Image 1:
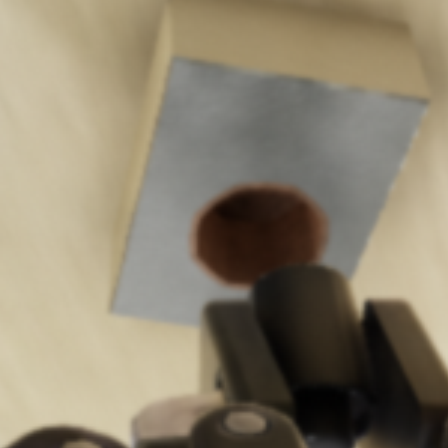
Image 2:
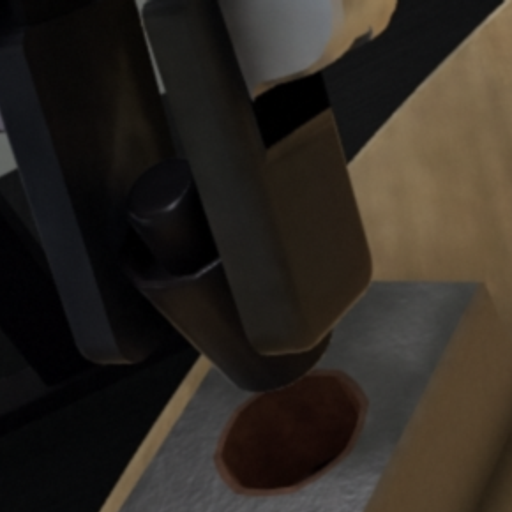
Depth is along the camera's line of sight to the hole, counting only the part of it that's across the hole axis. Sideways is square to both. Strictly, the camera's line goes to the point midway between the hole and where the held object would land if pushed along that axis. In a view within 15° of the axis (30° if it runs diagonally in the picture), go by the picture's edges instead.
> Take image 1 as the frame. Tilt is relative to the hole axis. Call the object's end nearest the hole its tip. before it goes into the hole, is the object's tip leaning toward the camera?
yes

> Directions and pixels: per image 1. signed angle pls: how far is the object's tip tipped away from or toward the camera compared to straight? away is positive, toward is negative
-9°

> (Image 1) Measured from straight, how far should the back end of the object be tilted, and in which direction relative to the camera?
9°, toward the camera

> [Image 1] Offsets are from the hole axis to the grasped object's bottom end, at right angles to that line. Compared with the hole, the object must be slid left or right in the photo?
Left
